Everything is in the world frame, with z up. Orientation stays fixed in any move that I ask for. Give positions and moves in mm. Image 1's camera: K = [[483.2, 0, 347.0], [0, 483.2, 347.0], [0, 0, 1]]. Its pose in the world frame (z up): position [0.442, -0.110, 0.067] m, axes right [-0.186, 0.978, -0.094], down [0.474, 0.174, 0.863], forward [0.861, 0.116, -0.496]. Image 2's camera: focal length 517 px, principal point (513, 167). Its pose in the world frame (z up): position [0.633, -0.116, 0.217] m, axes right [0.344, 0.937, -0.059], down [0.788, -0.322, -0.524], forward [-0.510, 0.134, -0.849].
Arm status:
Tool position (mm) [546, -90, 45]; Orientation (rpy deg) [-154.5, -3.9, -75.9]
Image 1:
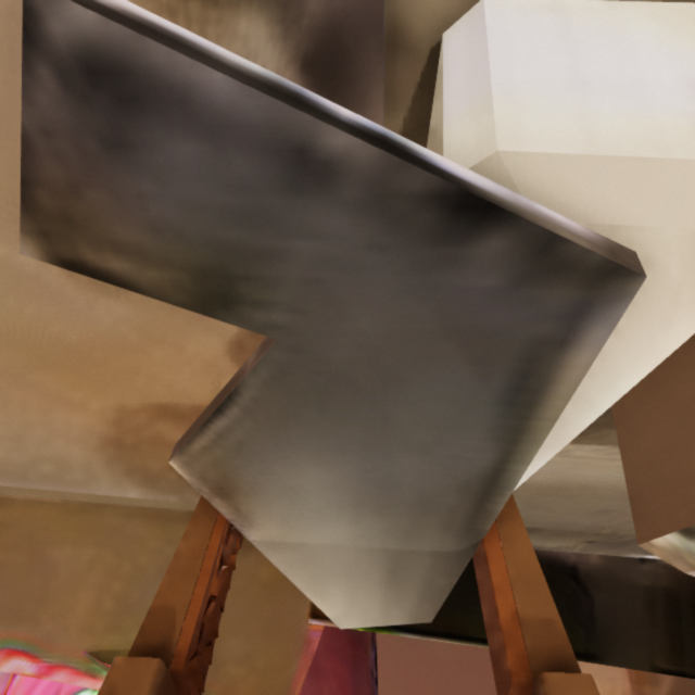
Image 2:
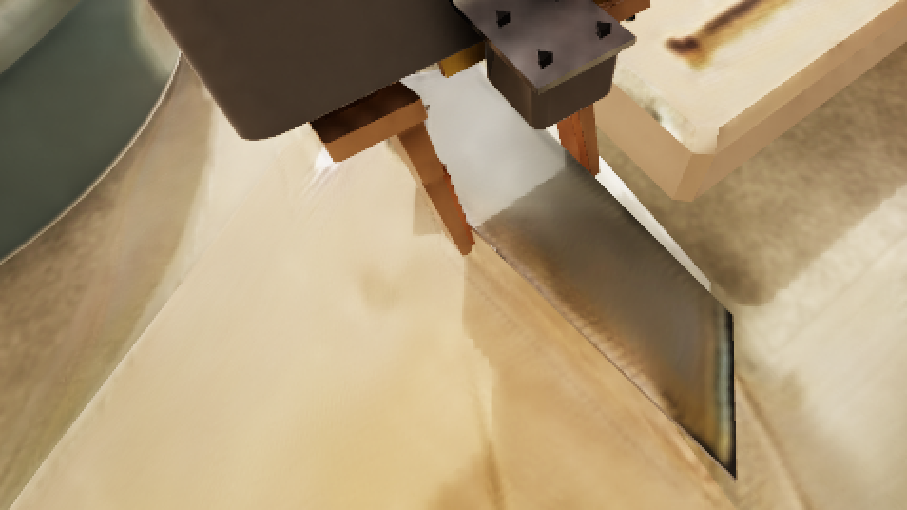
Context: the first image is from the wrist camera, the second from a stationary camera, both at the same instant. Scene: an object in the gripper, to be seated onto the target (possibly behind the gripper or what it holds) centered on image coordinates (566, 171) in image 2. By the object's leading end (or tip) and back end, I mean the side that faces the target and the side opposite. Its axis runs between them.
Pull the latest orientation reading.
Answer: [-154.5, -3.9, -75.9]
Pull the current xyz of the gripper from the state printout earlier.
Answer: [546, -90, 45]
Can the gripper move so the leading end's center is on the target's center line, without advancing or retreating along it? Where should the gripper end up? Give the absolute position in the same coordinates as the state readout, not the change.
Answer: [528, -66, 45]
